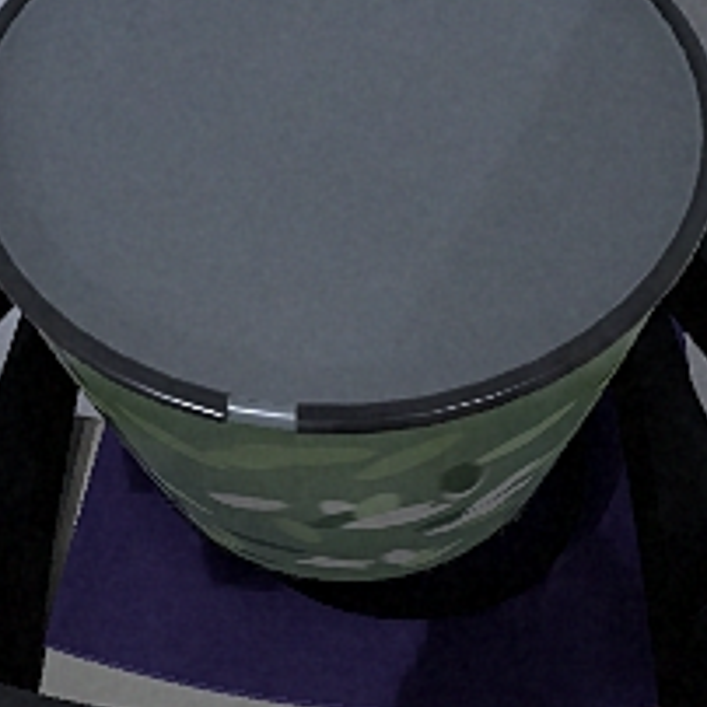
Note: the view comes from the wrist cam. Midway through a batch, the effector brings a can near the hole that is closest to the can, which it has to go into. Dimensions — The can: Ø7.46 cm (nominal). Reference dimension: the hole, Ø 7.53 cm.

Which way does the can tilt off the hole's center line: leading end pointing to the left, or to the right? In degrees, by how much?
0 deg
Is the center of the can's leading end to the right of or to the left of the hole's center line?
Left
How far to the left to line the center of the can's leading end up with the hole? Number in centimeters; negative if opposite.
-1.10
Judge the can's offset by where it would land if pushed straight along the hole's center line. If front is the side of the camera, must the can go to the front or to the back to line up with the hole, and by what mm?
To the front, 4.3 mm.
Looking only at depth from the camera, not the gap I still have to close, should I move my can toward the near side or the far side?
Toward the near side.
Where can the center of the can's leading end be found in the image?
(347, 382)
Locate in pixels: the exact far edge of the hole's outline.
(413, 239)
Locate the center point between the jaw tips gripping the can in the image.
(344, 199)
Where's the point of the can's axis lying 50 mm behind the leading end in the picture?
(340, 219)
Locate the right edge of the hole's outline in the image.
(625, 408)
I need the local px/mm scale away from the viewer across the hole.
5.2
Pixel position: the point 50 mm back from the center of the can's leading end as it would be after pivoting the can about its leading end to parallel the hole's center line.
(339, 223)
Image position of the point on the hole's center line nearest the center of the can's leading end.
(412, 407)
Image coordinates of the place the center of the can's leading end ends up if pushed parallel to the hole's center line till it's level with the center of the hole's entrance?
(348, 391)
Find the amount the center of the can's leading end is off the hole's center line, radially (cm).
1.19 cm
